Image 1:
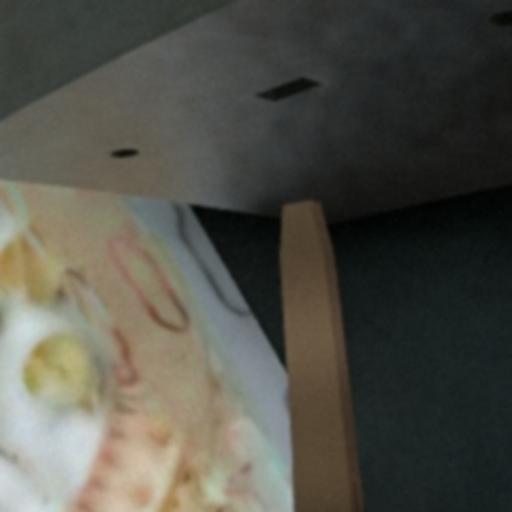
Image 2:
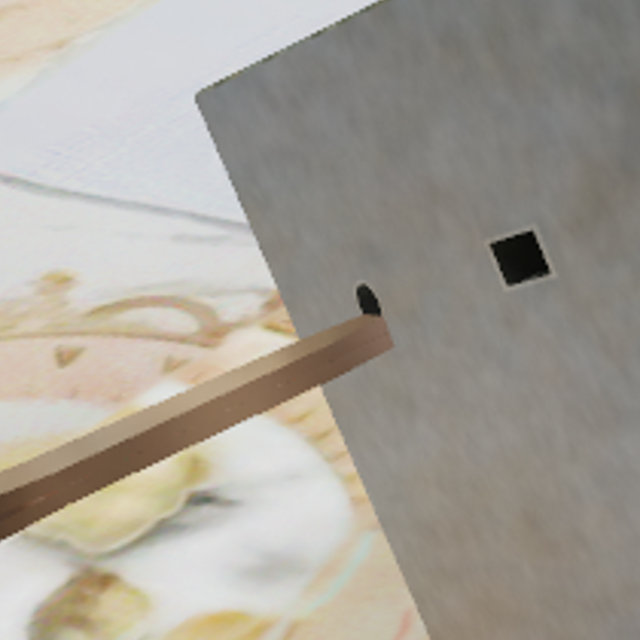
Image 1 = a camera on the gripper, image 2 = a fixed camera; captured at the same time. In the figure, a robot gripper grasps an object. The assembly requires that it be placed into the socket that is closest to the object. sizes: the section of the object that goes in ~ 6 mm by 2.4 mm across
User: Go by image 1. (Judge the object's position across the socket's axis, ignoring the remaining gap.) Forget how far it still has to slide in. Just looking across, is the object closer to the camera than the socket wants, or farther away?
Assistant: farther away

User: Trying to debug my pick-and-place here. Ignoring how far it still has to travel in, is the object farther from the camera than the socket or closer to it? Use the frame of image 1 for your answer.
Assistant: Farther

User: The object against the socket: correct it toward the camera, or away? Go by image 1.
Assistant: toward the camera
